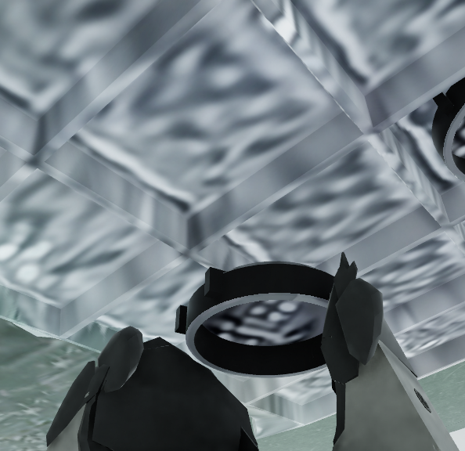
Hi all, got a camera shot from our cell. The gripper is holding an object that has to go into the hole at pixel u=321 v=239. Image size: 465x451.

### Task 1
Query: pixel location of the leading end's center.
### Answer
(270, 303)
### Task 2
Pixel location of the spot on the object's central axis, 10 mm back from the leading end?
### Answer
(272, 335)
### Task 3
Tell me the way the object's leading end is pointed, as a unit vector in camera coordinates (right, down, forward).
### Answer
[-0.01, -0.76, 0.65]
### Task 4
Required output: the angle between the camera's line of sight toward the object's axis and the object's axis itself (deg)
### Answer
58°
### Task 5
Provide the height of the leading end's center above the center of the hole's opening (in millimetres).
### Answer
28.4 mm
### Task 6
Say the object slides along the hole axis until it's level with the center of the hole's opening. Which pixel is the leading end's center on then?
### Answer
(253, 229)
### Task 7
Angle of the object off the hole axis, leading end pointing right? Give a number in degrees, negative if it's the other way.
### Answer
+7
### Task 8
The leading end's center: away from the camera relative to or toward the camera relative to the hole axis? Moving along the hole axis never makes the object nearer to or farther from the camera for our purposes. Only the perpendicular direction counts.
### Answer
Toward
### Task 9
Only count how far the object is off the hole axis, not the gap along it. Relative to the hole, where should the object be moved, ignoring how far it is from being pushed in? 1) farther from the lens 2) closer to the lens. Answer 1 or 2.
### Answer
1
